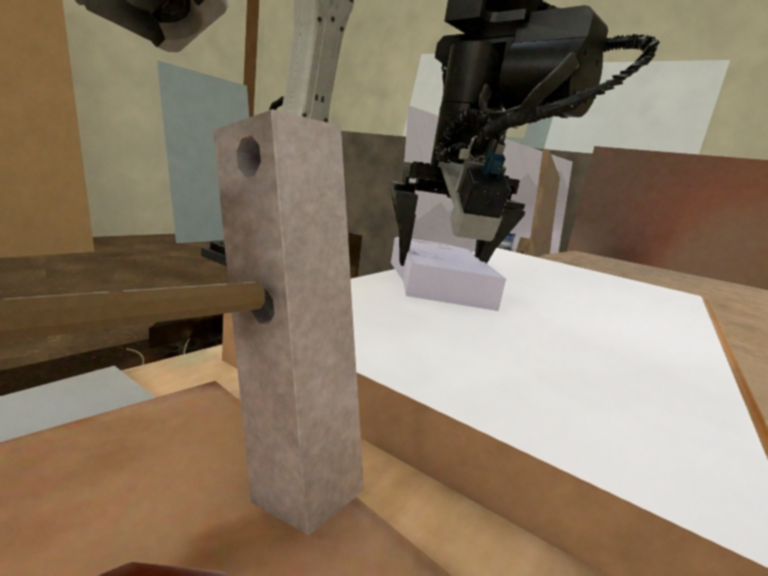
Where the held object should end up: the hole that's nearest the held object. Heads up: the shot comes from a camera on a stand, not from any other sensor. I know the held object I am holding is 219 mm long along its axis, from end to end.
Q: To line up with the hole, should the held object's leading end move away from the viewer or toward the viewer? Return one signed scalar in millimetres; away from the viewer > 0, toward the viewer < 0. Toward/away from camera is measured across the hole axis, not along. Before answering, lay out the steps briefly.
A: Leading end at (256, 295), hole at (262, 306)
Gap along the axis ≈ 3.9 mm
Pushed straight in, it lands at (266, 293)
Its miss has a component of 7.0 px toward the viewer
Scale that way ≈ 1.85 px/mm
Offset = 7.0 / 1.85 = 3.8 mm
So: +3.8

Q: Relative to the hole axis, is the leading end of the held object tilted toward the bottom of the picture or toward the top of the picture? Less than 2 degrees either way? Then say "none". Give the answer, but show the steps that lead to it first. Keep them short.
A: Leading end at (256, 295)
50 mm back along its center line: (66, 313)
If it were straight, that would be at (69, 328)
The difference has a component of 15.2 px toward the top of the picture
At about 4.45 px/mm, that's 15.2 / 4.45 = 3.4 mm
Its tail end leans asin(3.4 / 50) = 4° that way, so its leading end points toward the bottom of the picture
So: Down

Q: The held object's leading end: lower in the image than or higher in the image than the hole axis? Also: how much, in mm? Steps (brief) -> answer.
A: Leading end at (256, 295), hole at (262, 306)
Gap along the axis ≈ 3.9 mm
Pushed straight in, it lands at (266, 293)
Its miss has a component of 11.4 px toward the top of the picture
Scale that way ≈ 3.04 px/mm
Offset = 11.4 / 3.04 = 3.8 mm
So: Higher, 3.8 mm
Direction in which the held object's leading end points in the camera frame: [0.62, -0.07, 0.78]
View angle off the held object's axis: 55 degrees
